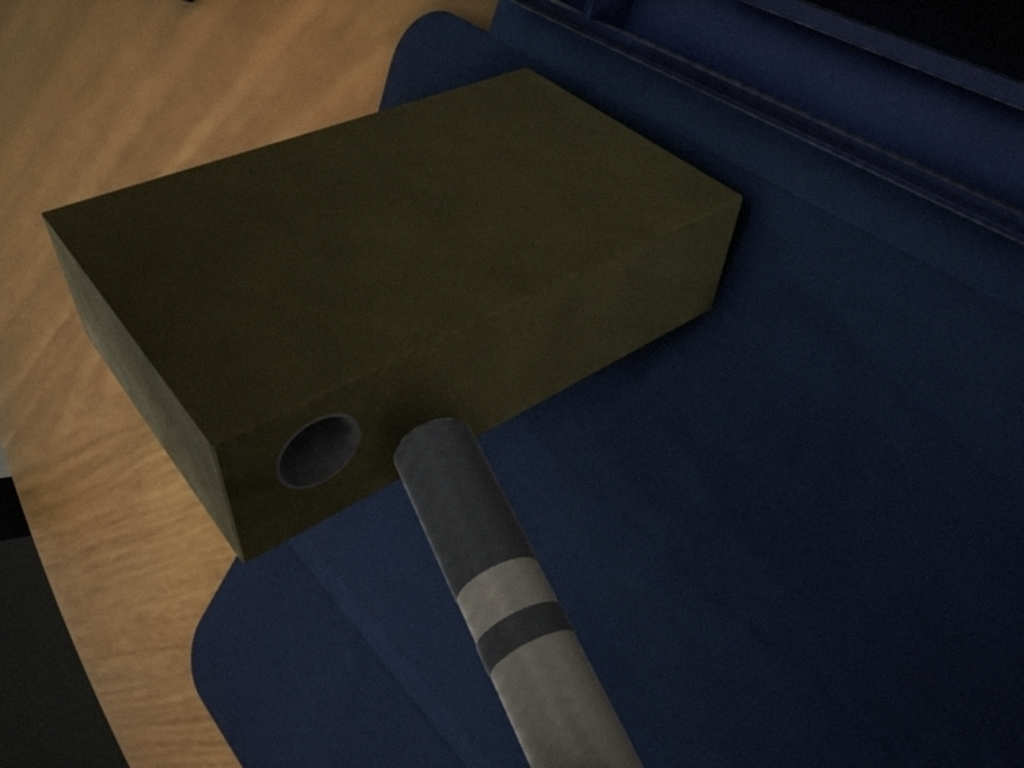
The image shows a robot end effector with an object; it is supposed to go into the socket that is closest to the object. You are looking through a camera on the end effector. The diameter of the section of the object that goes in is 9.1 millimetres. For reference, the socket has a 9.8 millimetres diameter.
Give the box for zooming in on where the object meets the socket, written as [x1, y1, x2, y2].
[180, 220, 680, 720]
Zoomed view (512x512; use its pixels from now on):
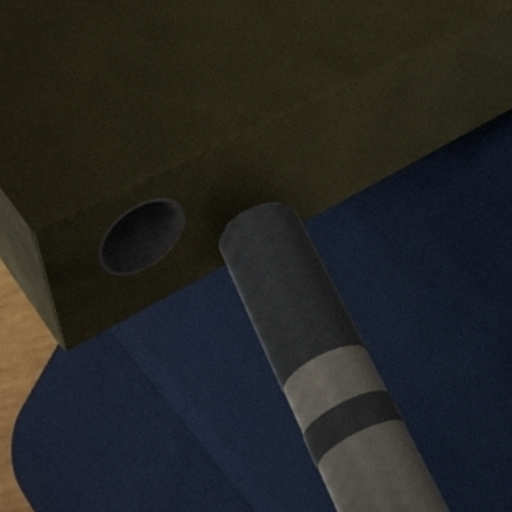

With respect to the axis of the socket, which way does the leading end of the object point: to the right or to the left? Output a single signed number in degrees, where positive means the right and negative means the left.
15

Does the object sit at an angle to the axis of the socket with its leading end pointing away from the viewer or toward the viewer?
toward

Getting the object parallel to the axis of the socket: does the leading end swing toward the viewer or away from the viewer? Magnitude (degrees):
away, 2 degrees
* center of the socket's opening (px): [142, 237]
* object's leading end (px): [256, 226]
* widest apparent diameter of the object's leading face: 85 px
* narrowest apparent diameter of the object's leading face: 43 px
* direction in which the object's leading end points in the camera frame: [-0.42, -0.74, 0.53]
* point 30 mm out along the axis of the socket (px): [310, 438]
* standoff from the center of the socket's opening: 8.0 mm
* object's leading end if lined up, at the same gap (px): [182, 284]
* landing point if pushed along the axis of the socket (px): [215, 183]
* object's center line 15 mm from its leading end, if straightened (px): [344, 318]
